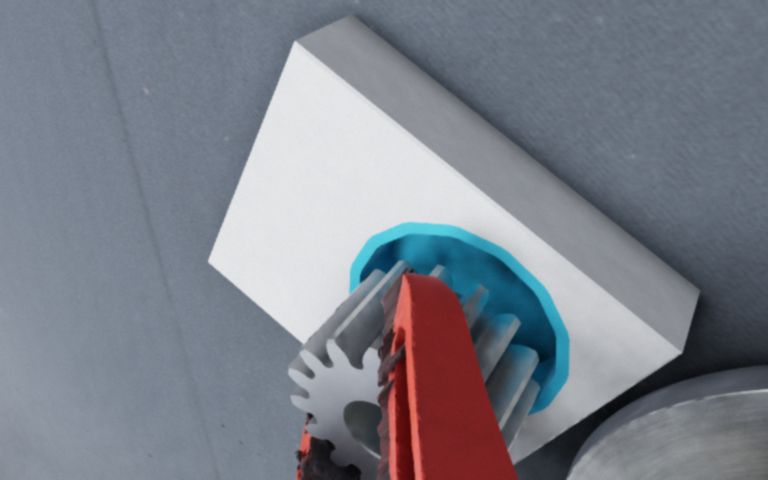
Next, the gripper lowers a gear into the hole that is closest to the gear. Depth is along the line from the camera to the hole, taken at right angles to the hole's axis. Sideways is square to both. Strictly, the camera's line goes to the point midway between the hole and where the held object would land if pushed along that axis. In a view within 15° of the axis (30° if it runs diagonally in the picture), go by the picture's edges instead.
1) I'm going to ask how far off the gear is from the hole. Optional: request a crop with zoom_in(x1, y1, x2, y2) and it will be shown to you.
zoom_in(260, 80, 660, 480)
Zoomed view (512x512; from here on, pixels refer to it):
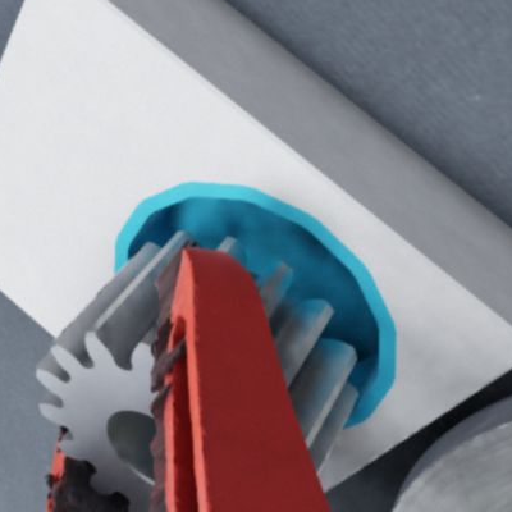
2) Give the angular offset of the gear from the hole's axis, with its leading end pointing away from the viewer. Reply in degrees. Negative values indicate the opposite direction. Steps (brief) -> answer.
If it were straight, the gear would be seen about 48° from end-on
It's seen about 51° from end-on
Its tail end leans 51 - 48 = 3° away from the viewer, so its leading end points toward the viewer
Final answer: -3
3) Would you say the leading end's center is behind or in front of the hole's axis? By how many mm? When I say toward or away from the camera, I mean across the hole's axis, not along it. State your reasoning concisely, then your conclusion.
Leading end at (234, 338), hole at (243, 317)
Gap along the axis ≈ 3.2 mm
Pushed straight in, it lands at (242, 326)
Its miss has a component of 8.2 px away from the viewer
Scale that way ≈ 4.21 px/mm
Offset = 8.2 / 4.21 = 1.9 mm
Final answer: Behind, 1.9 mm
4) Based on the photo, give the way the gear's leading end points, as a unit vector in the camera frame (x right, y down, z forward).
[0.51, -0.53, 0.68]
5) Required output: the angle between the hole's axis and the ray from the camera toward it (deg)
46°
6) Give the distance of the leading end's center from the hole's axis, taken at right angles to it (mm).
2.1 mm
